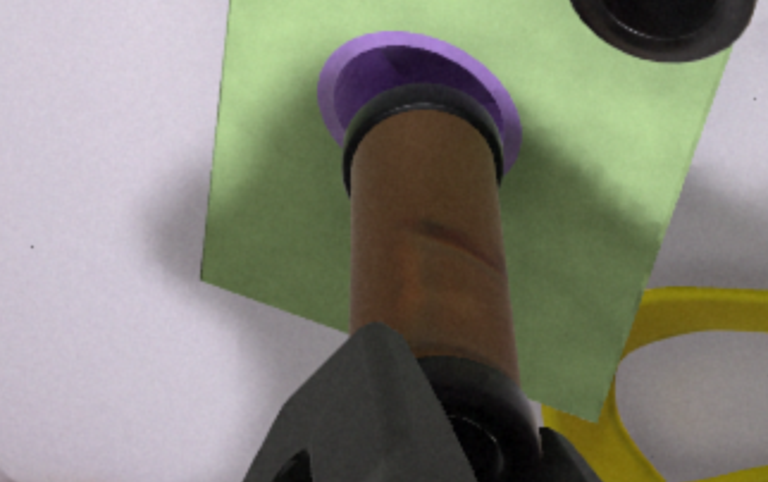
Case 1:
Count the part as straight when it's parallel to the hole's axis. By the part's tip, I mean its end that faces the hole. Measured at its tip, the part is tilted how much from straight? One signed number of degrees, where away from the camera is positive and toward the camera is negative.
+19°
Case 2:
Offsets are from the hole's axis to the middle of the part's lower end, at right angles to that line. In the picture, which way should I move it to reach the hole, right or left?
left
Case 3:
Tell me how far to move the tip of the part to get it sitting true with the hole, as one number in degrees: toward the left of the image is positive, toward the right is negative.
-14°
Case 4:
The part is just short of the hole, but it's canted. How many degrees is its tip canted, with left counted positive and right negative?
+14°
